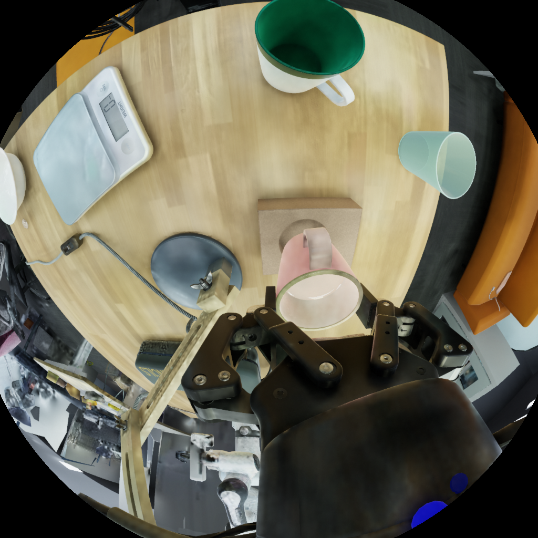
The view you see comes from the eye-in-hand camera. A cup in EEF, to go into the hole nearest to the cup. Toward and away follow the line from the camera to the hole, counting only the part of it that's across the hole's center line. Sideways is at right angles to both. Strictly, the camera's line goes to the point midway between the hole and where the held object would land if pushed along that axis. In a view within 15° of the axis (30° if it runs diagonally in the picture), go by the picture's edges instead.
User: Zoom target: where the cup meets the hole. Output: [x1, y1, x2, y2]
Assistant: [230, 170, 390, 330]
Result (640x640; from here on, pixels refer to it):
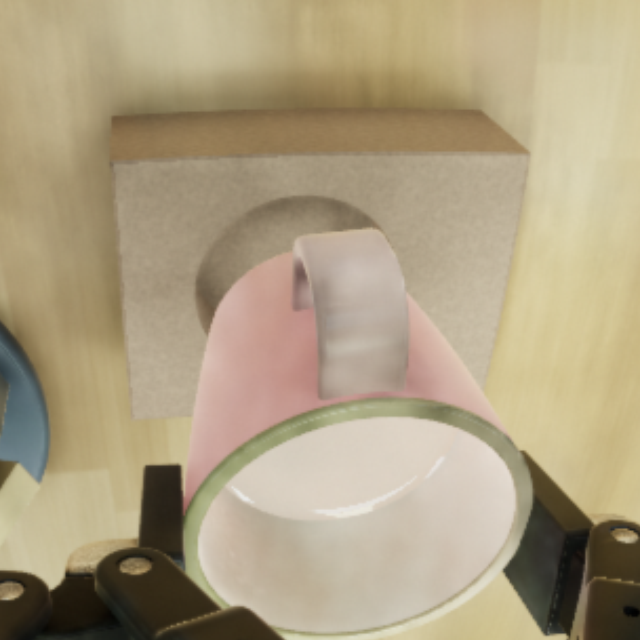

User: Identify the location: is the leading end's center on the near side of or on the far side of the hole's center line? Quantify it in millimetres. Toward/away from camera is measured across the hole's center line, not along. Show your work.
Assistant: Leading end at (311, 335), hole at (298, 290)
Gap along the axis ≈ 40.1 mm
Pushed straight in, it lands at (283, 257)
Its miss has a component of 36.5 px to the near side
Scale that way ≈ 2.99 px/mm
Offset = 36.5 / 2.99 = 12.2 mm
Answer: 12.2 mm to the near side

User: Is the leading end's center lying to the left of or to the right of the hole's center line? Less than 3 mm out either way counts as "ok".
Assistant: ok

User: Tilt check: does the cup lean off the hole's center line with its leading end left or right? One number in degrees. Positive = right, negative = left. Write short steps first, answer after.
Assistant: Leading end at (311, 335)
50 mm back along its center line: (347, 481)
If it were straight, that would be at (359, 476)
The difference has a component of 12.8 px left
At about 5.09 px/mm, that's 12.8 / 5.09 = 2.5 mm
Its rear end leans asin(2.5 / 50) = 3° that way, so its leading end points right
Answer: 3
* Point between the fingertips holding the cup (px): (336, 488)
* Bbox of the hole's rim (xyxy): [194, 195, 397, 374]
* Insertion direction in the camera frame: [-0.04, -0.61, 0.79]
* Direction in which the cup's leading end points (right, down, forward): [0.01, -0.63, 0.78]
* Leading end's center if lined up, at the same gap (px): (327, 371)
